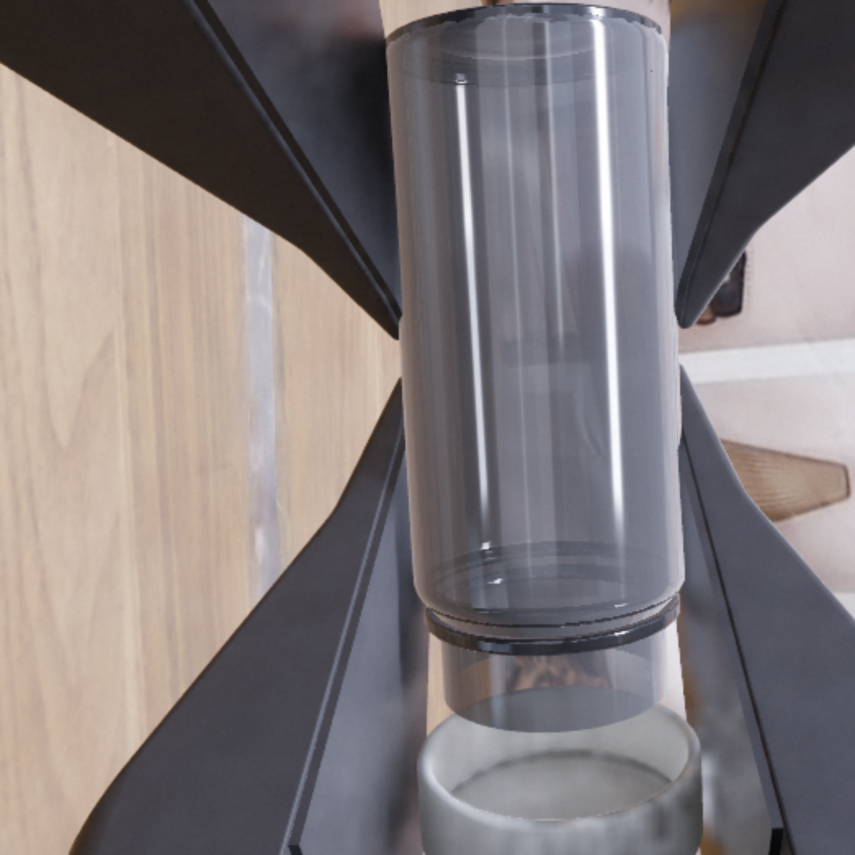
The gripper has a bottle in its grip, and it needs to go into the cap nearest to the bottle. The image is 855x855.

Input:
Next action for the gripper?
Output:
Swing the bottle's back end 3° toward the viewer, pivoting on its leading end. Move the bottle 10 mm toward the viewer. Then slide it straight in.
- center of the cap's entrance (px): (558, 745)
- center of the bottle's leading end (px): (556, 684)
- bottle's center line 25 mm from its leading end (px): (547, 501)
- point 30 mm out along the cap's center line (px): (549, 513)
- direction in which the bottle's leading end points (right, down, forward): [0.05, 1.00, 0.08]
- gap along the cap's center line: 4 mm
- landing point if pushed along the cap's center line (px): (557, 709)
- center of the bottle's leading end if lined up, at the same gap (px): (557, 718)
